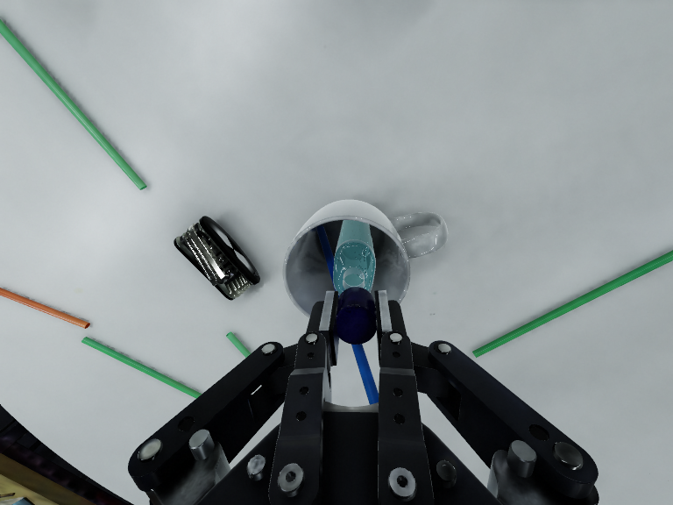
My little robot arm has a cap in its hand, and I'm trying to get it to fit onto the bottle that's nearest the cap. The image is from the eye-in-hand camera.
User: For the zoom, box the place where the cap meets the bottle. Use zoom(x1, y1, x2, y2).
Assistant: zoom(290, 260, 410, 380)
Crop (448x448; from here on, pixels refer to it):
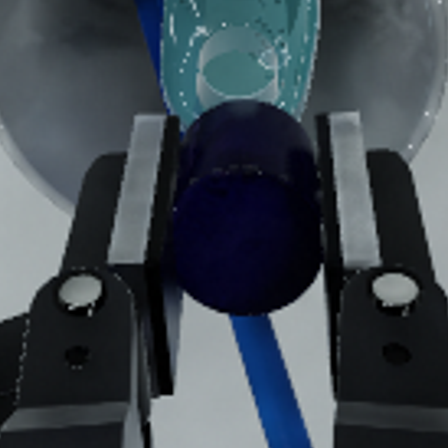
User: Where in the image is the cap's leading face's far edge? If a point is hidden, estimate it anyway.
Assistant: (244, 224)
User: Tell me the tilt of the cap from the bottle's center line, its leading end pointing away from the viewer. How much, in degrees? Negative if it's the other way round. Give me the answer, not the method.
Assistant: 7
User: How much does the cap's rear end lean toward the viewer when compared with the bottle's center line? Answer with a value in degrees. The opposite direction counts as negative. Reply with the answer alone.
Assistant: 7
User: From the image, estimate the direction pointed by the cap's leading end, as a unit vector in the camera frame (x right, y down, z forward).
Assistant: [0.09, -0.27, 0.96]
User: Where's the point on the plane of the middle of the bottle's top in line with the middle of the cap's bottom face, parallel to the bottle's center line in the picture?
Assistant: (248, 66)
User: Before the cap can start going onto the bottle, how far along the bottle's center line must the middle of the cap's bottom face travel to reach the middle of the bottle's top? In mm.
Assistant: 34 mm
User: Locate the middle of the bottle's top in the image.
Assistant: (240, 63)
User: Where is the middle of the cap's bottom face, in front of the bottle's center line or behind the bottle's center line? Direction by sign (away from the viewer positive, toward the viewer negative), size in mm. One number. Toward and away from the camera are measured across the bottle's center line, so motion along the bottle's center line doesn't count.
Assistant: 0
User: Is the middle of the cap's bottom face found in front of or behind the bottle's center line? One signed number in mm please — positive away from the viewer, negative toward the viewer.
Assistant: 0
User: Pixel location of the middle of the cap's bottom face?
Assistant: (246, 162)
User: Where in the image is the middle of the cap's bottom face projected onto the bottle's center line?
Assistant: (236, 159)
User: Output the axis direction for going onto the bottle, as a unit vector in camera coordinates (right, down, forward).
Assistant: [0.08, -0.38, 0.92]
